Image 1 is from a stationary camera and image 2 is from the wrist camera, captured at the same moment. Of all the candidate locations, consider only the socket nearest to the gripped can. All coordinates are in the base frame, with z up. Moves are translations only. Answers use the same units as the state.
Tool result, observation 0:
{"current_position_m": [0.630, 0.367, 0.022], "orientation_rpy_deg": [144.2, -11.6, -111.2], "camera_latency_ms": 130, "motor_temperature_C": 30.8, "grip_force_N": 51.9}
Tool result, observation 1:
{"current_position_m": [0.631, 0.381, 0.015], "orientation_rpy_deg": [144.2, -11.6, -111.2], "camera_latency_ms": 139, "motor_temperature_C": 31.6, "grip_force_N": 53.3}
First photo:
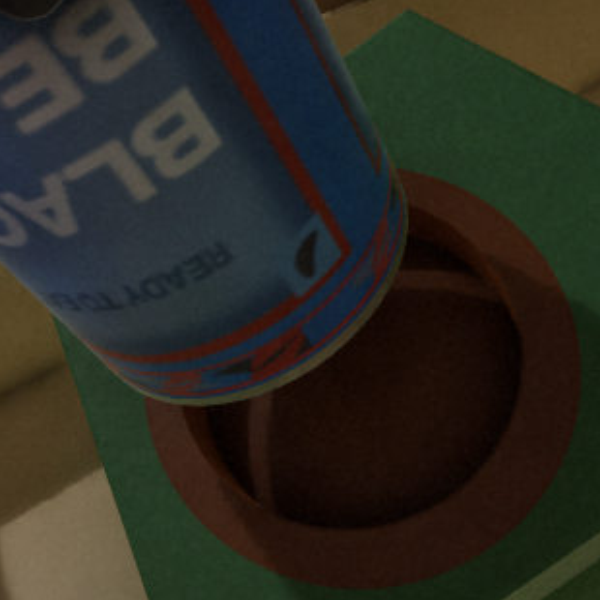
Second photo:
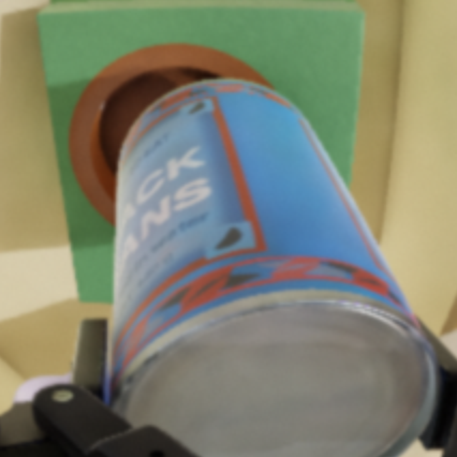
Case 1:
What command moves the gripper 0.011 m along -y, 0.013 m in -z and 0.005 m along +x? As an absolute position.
[0.636, 0.370, 0.002]
